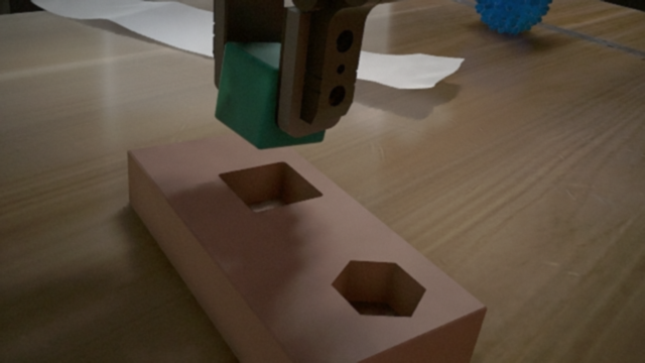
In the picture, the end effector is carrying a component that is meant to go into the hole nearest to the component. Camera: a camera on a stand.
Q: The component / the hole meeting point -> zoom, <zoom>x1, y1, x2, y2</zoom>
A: <zoom>130, 70, 360, 300</zoom>
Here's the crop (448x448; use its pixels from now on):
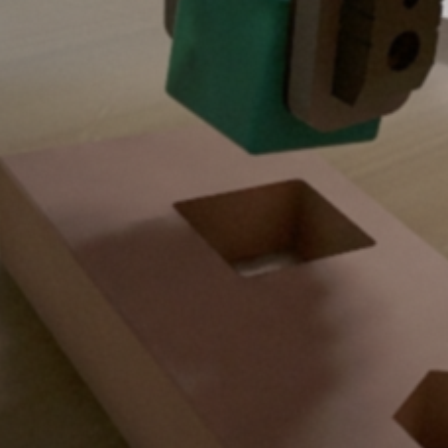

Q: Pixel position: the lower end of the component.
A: (270, 118)

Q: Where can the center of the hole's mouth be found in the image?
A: (273, 223)

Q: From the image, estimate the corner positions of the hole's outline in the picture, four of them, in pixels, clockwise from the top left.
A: (169, 203), (301, 177), (379, 244), (241, 278)

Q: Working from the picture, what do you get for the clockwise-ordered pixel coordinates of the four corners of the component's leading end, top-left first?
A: (160, 94), (286, 84), (379, 143), (250, 159)

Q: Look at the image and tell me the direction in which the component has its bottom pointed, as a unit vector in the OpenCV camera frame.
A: [-0.21, 0.88, 0.42]

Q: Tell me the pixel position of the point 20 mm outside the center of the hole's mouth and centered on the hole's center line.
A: (282, 123)

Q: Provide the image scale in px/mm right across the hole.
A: 5.6

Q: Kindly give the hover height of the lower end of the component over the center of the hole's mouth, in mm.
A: 22.7

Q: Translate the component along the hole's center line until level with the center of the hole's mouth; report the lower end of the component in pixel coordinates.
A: (260, 235)

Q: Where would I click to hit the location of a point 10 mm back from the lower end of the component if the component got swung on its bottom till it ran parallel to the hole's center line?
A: (275, 63)

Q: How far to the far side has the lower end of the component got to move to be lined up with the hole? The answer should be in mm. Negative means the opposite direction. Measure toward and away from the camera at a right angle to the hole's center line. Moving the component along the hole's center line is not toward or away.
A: +4.4

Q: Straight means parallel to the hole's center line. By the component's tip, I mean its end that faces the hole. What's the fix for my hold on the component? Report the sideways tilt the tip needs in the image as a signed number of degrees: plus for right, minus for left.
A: 6°

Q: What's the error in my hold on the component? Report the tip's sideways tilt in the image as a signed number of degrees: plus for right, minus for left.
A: -6°

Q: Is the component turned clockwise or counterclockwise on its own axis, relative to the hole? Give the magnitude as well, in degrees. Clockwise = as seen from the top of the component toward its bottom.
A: 6 degrees counterclockwise

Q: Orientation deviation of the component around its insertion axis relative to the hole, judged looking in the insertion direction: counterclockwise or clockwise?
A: counterclockwise

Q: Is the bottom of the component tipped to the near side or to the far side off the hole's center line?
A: Near side

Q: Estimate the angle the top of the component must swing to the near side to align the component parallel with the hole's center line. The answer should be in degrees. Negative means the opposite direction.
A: +4
